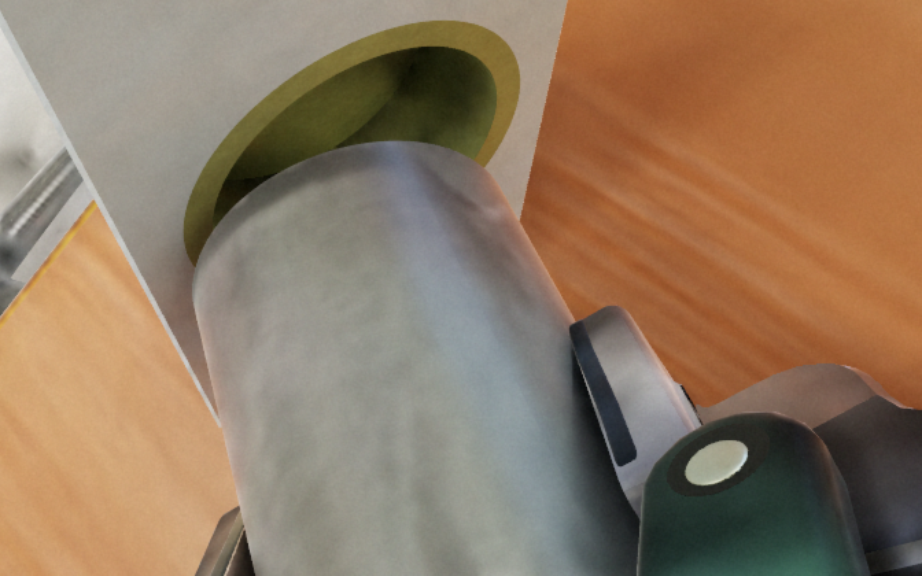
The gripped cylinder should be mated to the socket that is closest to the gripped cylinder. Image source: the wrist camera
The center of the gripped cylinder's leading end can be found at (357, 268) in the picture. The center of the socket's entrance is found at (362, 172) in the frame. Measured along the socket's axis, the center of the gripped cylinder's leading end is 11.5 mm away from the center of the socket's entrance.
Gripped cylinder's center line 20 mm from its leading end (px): (403, 387)
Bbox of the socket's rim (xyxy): [213, 46, 496, 275]
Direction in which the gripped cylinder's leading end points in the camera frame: [-0.32, -0.70, 0.64]
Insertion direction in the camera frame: [-0.51, -0.75, 0.42]
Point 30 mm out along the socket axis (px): (479, 343)
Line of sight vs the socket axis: 60°
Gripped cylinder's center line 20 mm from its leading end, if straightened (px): (435, 389)
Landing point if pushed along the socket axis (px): (317, 206)

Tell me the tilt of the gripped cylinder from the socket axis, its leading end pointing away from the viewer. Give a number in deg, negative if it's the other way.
15

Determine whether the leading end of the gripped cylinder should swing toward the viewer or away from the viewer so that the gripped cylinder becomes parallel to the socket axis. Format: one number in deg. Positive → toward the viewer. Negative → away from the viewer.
15

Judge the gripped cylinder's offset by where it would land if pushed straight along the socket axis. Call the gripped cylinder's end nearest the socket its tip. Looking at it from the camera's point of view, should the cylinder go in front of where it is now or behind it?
front

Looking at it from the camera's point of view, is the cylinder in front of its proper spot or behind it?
behind

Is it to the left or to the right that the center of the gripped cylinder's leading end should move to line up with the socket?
Right

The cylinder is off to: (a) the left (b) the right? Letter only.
a

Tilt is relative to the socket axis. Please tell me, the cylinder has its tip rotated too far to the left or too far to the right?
Too far to the right.

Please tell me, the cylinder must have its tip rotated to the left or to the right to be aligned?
To the left.
